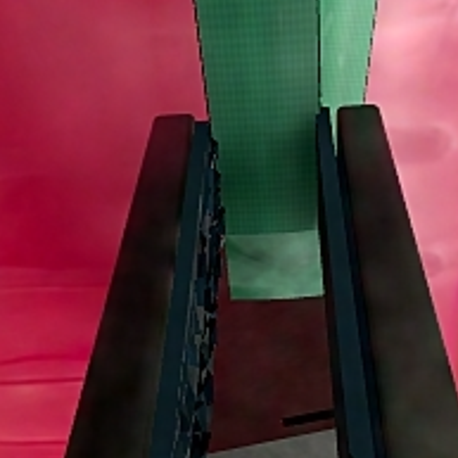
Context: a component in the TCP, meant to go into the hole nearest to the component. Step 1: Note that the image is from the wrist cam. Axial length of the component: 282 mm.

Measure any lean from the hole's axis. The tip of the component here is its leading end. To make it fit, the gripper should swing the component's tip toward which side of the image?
Right
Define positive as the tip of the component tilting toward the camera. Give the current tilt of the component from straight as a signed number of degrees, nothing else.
-10
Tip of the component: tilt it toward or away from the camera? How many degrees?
Toward, 10°
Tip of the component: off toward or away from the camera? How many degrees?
Away, 10°
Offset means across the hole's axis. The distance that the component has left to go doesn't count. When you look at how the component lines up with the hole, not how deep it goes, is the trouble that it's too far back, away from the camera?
Yes
